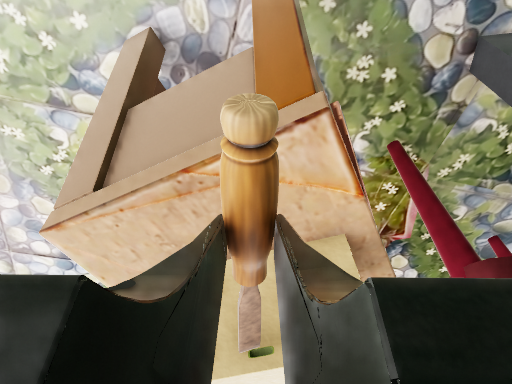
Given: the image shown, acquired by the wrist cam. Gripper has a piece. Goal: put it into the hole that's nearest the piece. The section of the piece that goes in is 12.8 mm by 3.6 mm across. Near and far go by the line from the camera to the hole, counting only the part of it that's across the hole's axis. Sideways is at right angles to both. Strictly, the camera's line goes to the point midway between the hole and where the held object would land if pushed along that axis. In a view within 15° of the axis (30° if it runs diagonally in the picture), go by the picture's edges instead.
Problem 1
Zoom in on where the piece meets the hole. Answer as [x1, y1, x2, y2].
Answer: [190, 284, 290, 384]
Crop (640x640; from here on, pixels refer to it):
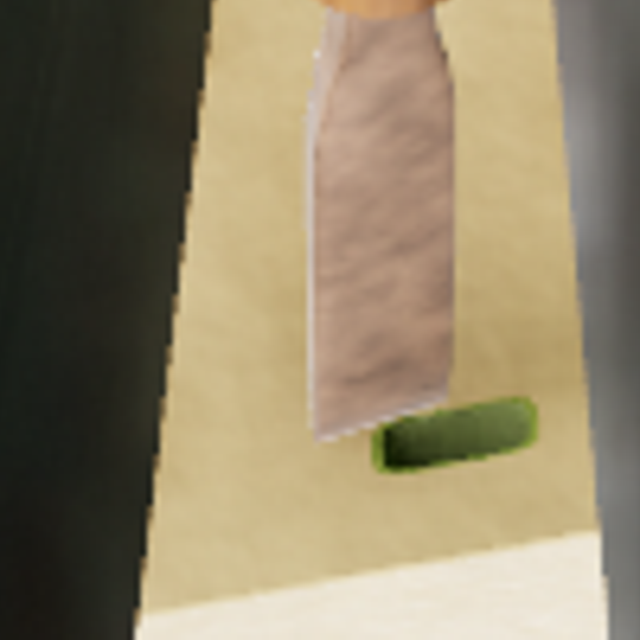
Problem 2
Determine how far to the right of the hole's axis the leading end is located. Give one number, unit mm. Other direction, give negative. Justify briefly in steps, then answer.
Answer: Leading end at (381, 420), hole at (455, 435)
Gap along the axis ≈ 4.2 mm
Pushed straight in, it lands at (393, 441)
Its miss has a component of 56.5 px to the left
Scale that way ≈ 11.19 px/mm
Offset = 56.5 / 11.19 = 5.0 mm
Final answer: -5.0
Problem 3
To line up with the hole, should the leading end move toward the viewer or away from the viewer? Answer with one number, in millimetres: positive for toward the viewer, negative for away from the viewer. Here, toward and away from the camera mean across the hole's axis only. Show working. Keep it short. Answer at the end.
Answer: Leading end at (381, 420), hole at (455, 435)
Gap along the axis ≈ 4.2 mm
Pushed straight in, it lands at (393, 441)
Its miss has a component of 29.9 px away from the viewer
Scale that way ≈ 10.17 px/mm
Offset = 29.9 / 10.17 = 2.9 mm
Final answer: 2.9
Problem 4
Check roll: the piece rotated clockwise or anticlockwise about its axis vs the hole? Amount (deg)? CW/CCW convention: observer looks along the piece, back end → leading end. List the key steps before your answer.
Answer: Across its leading end, its midline runs from (314, 442) to (447, 398)
Matched to the hole, that would run from (311, 423) to (451, 416)
So it's rolled about 16° anticlockwise
Final answer: 16° anticlockwise
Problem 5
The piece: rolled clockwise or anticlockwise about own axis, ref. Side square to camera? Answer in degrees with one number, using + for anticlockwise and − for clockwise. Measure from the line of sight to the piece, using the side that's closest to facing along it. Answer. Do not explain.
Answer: 19
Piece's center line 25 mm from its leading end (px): (382, 274)
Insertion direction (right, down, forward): [0.25, 0.74, 0.63]
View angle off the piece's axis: 27°
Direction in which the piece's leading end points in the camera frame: [-0.02, 0.77, 0.64]
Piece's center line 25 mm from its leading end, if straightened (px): (302, 282)
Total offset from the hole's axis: 5.8 mm
